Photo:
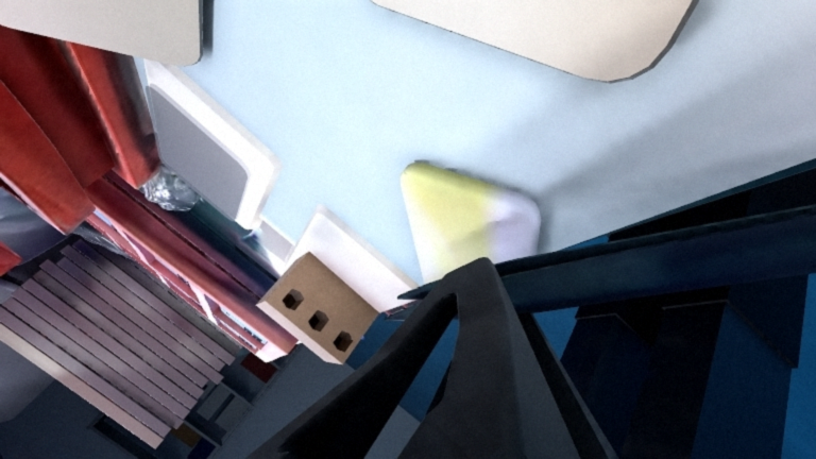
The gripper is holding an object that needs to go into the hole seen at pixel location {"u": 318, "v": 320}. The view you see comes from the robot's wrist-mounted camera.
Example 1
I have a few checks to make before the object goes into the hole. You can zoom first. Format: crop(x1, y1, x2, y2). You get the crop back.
crop(160, 170, 440, 450)
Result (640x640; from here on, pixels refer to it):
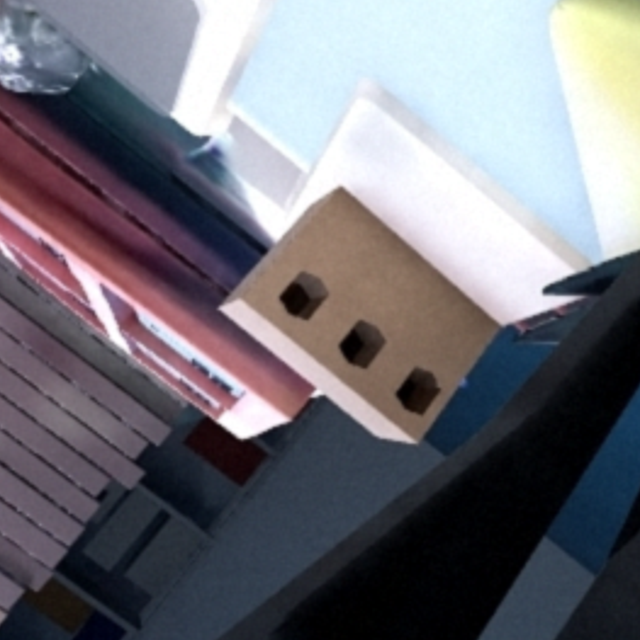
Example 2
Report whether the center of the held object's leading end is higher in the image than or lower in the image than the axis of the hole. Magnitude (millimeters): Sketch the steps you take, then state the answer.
Leading end at (530, 314), hole at (362, 344)
Gap along the axis ≈ 151.8 mm
Pushed straight in, it lands at (302, 345)
Its miss has a component of 2.4 px down in the image
Scale that way ≈ 3.51 px/mm
Offset = 2.4 / 3.51 = 0.7 mm
Answer: Lower, 0.7 mm
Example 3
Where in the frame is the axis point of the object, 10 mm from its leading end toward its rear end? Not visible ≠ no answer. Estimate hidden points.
(572, 307)
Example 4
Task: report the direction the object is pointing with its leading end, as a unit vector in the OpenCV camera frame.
[-0.64, 0.24, 0.73]
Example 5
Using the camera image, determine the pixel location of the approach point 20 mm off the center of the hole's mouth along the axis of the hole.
(382, 341)
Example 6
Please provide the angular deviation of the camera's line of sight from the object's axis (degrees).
38°
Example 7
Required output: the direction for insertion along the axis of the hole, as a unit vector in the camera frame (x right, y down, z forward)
[-0.46, 0.22, 0.86]
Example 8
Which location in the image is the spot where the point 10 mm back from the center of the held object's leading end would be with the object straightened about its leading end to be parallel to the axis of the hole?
(560, 310)
